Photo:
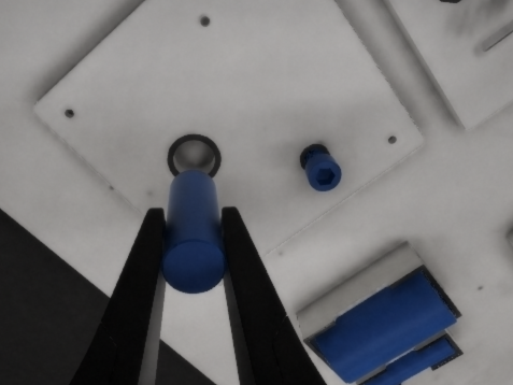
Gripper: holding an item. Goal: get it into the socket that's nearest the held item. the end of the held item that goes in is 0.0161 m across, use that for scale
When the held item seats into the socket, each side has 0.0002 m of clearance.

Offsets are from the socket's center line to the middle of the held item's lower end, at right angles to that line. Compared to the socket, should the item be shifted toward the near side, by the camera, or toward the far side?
Toward the far side, 1.5 mm.
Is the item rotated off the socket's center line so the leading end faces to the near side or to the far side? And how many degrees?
Far side, 3°
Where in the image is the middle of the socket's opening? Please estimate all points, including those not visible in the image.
(194, 159)
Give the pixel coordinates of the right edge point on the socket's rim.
(215, 160)
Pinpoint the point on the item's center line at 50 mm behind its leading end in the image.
(195, 267)
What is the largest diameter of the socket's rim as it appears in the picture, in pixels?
42 px
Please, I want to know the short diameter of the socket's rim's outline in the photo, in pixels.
38 px
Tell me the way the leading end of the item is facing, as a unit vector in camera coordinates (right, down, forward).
[-0.09, -0.41, 0.91]
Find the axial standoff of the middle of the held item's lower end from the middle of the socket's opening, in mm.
32.2 mm
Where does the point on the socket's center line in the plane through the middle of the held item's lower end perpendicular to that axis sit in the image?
(193, 195)
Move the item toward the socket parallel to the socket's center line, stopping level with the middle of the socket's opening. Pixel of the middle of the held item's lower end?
(193, 156)
